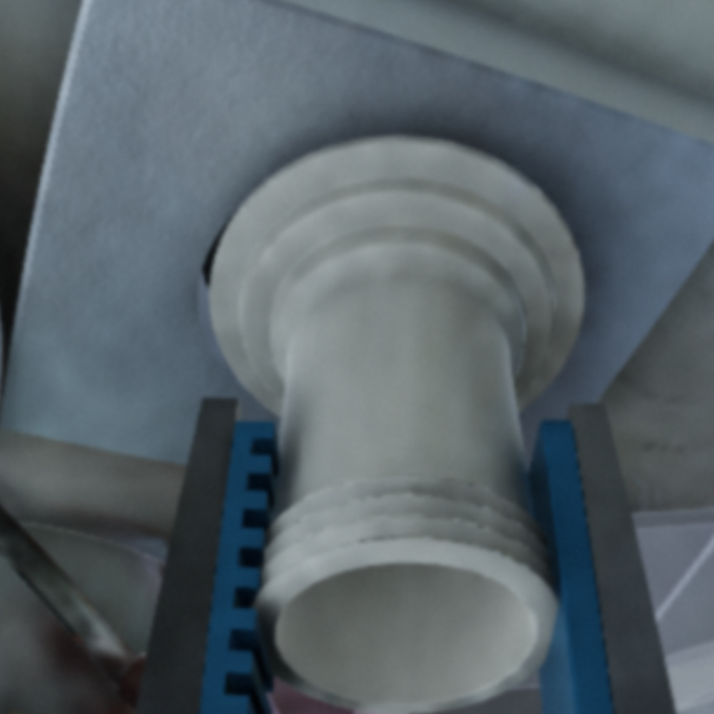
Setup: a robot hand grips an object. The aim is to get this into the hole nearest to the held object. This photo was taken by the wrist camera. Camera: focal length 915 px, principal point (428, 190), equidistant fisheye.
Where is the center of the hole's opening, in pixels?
(389, 303)
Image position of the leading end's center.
(397, 306)
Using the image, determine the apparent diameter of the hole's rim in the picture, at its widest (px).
377
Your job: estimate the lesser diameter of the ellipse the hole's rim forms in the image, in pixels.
278
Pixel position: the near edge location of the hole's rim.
(358, 147)
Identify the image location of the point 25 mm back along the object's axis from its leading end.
(399, 431)
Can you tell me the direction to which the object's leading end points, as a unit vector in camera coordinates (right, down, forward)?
[-0.04, -0.46, 0.88]
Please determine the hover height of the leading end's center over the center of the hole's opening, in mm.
6.2
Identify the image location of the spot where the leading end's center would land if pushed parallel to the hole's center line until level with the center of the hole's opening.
(391, 276)
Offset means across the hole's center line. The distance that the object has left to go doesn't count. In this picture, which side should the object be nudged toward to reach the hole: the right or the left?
It should be nudged toward the left.
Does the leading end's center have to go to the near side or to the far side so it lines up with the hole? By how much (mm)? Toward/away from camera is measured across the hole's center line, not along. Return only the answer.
5.0 mm to the far side
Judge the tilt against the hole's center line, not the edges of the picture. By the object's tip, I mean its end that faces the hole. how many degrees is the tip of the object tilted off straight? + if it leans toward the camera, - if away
-9°
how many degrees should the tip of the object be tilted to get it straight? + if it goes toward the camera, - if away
+9°
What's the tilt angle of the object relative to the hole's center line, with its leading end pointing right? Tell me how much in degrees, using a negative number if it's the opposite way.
6
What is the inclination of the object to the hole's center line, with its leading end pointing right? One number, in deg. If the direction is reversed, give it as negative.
6
